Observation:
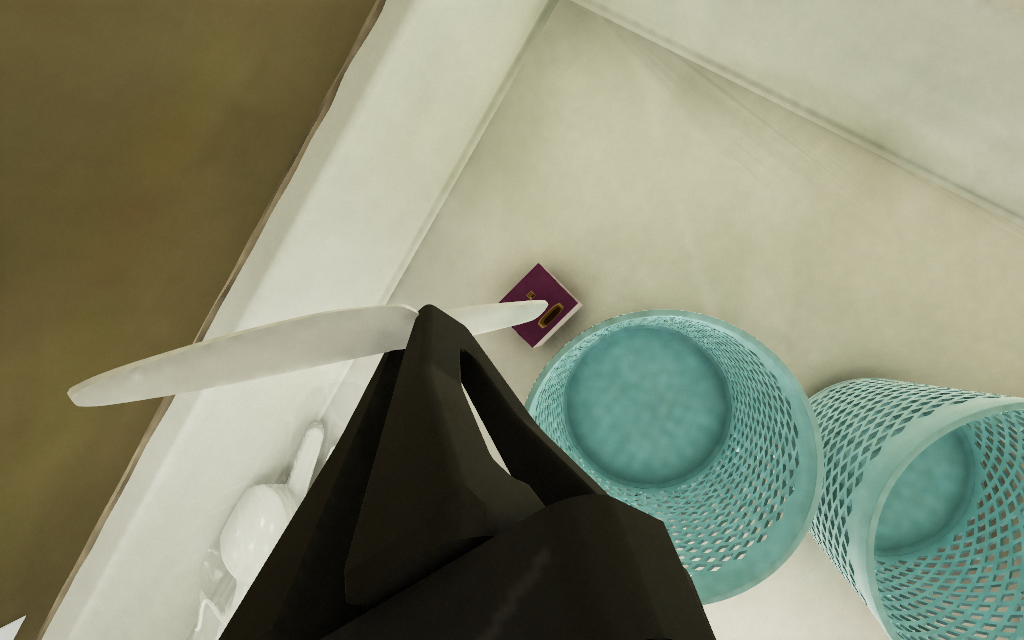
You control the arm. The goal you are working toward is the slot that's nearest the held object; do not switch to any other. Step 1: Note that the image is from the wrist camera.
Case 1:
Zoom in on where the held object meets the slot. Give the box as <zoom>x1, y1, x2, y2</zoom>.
<zoom>520, 250, 620, 350</zoom>
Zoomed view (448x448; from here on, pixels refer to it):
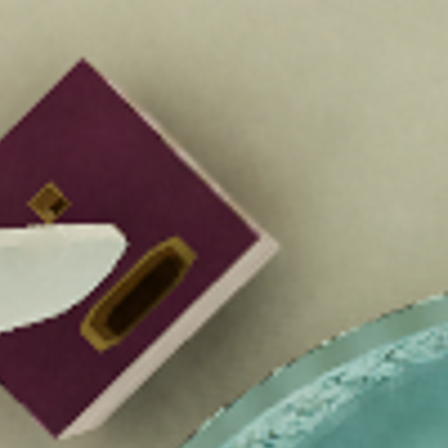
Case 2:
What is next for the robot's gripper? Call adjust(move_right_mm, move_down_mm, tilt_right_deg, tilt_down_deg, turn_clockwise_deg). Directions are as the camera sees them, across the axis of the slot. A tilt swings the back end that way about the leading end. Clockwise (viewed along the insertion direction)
adjust(-0.3, 1.9, 13, -4, 0)
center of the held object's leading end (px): (95, 268)
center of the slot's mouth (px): (137, 293)
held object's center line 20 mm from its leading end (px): (9, 281)
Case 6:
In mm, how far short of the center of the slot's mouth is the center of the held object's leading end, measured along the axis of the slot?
Can't tell exactly when looking along the axis: roughly 17 to 44 mm. A look from the side would settle it.
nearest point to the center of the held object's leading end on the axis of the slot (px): (92, 290)
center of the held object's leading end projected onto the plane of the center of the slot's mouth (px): (140, 274)
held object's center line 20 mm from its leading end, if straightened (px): (63, 264)
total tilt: 14 deg
